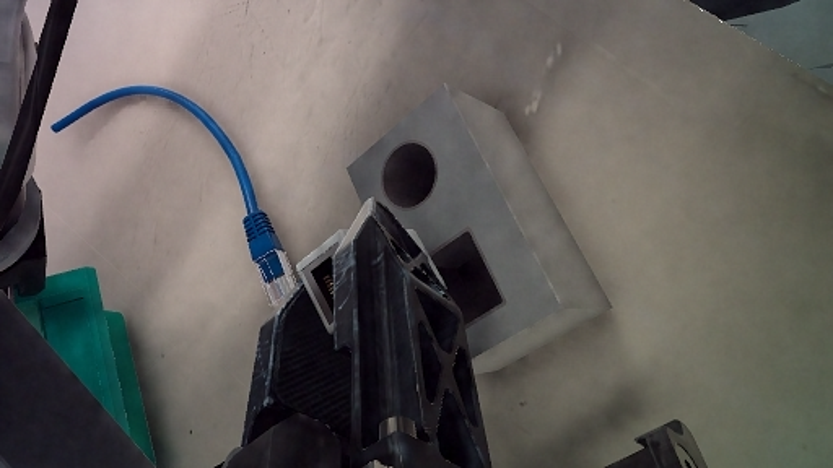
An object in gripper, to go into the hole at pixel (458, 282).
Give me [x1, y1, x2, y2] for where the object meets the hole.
[330, 130, 560, 360]
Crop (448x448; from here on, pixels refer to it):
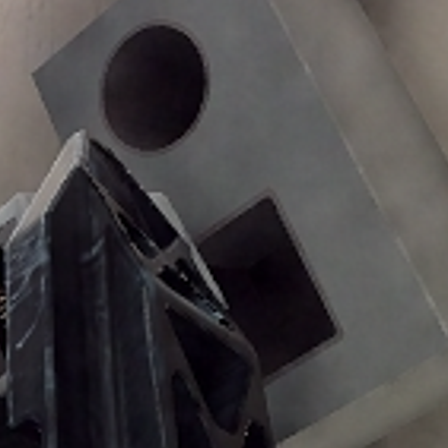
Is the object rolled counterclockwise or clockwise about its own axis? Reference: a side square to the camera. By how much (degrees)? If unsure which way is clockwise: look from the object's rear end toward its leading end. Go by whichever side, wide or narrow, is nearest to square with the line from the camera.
25 degrees counterclockwise
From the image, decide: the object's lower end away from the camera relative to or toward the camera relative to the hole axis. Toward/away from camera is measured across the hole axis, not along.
Away
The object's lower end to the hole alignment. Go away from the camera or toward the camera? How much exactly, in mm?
13.5 mm toward
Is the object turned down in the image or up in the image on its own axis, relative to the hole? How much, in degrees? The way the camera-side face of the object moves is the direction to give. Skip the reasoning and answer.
1 degree up
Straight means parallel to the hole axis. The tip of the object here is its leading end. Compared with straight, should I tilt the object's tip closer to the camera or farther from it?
Closer to the camera.
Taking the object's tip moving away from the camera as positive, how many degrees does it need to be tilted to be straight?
-6°
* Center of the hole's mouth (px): [250, 296]
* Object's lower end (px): [155, 278]
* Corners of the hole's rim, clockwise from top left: [170, 263], [269, 194], [338, 333], [231, 398]
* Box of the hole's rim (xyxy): [170, 194, 338, 398]
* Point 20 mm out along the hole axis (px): [166, 292]
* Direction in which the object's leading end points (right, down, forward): [0.49, -0.01, 0.87]
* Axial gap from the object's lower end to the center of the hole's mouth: 4.2 mm
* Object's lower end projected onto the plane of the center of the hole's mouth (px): [172, 279]
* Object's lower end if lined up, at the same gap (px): [234, 295]
